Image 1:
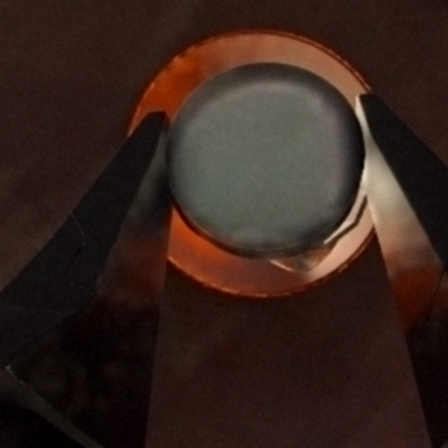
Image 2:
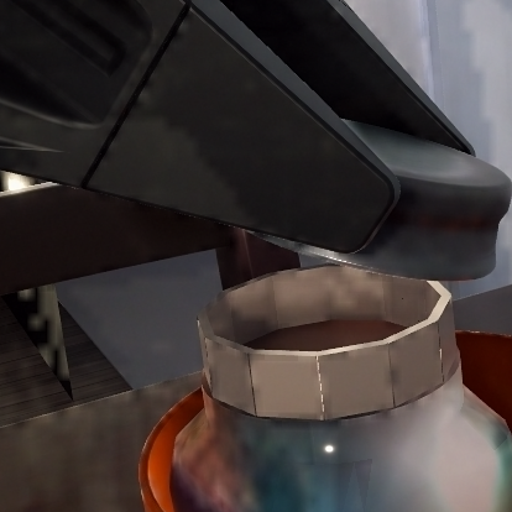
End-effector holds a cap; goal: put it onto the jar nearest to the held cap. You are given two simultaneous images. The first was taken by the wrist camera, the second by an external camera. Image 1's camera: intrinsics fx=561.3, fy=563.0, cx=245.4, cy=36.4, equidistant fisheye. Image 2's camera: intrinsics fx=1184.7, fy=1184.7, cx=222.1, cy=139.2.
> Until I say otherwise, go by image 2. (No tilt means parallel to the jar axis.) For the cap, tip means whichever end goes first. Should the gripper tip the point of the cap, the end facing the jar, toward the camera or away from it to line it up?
Away from it
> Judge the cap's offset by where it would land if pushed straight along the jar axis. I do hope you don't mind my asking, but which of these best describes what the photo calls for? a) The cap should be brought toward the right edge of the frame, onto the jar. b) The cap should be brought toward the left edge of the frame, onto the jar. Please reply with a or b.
b
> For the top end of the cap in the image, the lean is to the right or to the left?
right
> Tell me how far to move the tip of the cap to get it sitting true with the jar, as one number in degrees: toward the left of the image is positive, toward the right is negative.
-19°
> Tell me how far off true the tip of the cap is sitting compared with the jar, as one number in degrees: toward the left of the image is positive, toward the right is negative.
19°
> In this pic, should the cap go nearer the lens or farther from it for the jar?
Nearer
